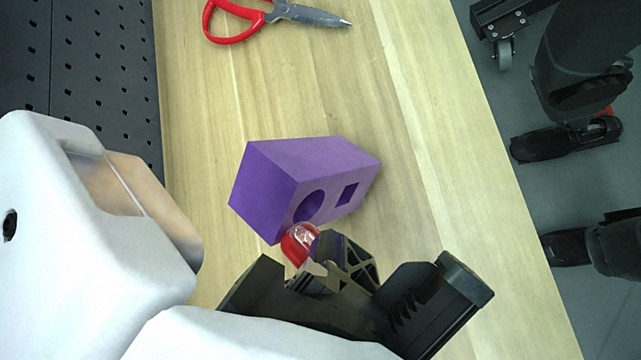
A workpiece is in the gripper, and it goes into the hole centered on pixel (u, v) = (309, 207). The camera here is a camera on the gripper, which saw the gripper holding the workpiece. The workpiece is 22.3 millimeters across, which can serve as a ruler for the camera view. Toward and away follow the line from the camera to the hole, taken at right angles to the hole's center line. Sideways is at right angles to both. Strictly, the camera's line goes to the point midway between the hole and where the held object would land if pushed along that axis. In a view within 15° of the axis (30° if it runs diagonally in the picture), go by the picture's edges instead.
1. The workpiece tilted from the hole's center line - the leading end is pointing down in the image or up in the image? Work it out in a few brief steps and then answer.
Leading end at (292, 232)
10 mm back along its center line: (304, 245)
If it were straight, that would be at (304, 244)
The difference has a component of 1.0 px down in the image
At about 1.91 px/mm, that's 1.0 / 1.91 = 0.5 mm
Its tail end leans asin(0.5 / 10) = 3° that way, so its leading end points up in the image
=> Up
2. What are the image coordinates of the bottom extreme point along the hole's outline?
(294, 224)
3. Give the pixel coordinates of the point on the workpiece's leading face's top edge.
(304, 220)
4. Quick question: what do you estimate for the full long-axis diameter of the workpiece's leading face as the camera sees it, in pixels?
35 px
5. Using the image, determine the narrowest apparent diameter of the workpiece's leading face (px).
13 px
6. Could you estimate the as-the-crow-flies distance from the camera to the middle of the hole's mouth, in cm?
17.8 cm
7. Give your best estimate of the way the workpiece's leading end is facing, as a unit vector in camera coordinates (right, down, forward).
[-0.68, -0.60, 0.43]
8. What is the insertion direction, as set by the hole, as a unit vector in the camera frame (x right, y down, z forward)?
[-0.71, -0.55, 0.43]
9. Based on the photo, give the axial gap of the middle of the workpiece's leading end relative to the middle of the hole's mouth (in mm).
1.1 mm
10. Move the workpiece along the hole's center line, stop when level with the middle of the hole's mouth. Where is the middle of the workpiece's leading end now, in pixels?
(290, 231)
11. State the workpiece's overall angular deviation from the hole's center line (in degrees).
3°
